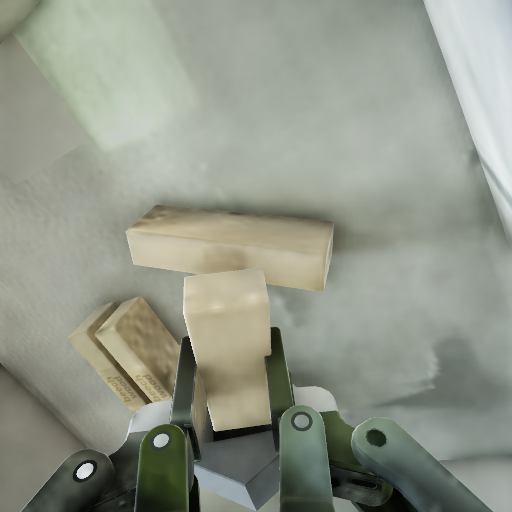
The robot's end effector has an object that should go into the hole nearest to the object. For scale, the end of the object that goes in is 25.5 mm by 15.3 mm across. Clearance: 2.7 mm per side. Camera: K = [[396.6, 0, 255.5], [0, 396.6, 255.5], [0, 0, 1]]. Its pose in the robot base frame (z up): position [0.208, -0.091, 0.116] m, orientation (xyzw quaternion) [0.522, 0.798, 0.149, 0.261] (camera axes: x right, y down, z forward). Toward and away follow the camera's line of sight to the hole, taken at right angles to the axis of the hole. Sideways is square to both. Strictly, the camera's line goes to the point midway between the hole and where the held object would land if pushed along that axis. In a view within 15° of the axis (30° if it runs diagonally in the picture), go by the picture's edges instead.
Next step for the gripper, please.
Swing the object's tail end 4° left and 2° to the far side, pivoting on its leading end. Move the object 0.002 m left. Then push it straight in.
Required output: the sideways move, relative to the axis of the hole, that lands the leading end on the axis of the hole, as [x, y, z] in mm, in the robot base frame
[1.1, -2.2, 0.2]
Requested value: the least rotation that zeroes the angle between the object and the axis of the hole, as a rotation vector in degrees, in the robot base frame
[1, 1, 4]
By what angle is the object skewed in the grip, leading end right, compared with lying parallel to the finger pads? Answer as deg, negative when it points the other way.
+1
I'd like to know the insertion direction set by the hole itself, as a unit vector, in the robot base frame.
[0.89, 0.42, -0.20]
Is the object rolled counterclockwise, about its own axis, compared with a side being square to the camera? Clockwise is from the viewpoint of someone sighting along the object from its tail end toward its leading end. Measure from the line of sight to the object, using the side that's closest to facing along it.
No
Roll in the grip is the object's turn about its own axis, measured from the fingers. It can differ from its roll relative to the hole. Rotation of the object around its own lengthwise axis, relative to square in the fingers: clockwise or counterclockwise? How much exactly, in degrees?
Counterclockwise, 2°
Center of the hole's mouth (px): [237, 412]
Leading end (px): [242, 410]
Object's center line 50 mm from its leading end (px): [228, 340]
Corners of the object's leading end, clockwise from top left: [212, 398], [269, 390], [274, 424], [213, 432]
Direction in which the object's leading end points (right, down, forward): [0.07, 0.74, 0.67]
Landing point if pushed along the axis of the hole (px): [243, 413]
